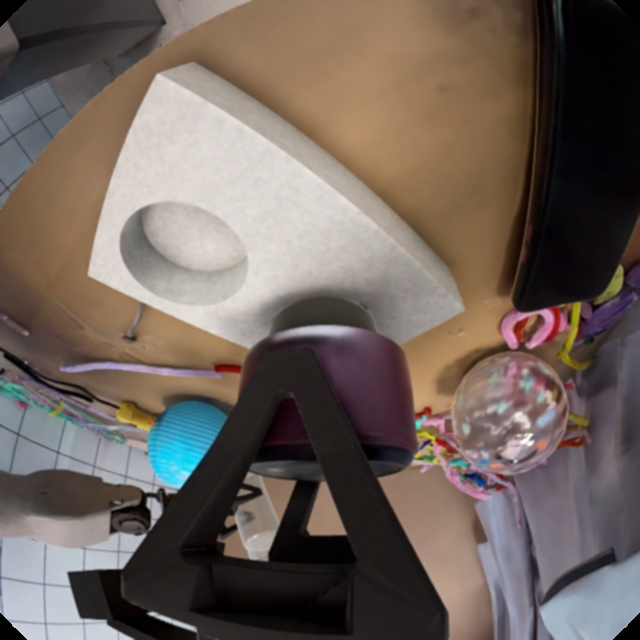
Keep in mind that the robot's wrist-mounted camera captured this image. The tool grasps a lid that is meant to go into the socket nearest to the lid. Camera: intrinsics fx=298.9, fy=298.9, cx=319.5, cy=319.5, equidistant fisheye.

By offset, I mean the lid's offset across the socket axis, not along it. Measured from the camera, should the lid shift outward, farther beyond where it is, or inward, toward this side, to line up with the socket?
Outward
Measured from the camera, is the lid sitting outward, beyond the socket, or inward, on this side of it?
Inward
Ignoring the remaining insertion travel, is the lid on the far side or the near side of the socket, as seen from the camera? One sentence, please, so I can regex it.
It is on the near side.
